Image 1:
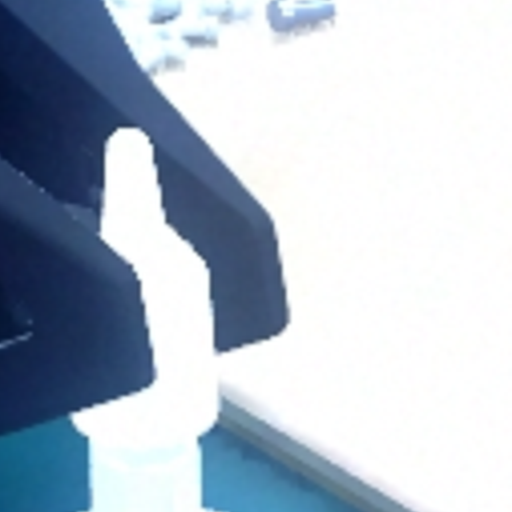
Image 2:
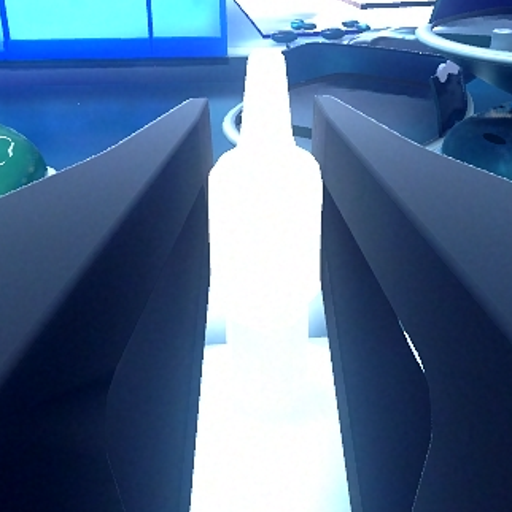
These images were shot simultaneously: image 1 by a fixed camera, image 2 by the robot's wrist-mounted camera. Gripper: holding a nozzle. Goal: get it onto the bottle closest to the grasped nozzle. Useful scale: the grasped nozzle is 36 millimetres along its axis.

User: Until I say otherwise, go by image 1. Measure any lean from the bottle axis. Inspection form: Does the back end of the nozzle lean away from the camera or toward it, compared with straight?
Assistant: The back end leans 2° away from the camera.
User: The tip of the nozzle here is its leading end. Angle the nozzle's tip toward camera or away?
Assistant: away
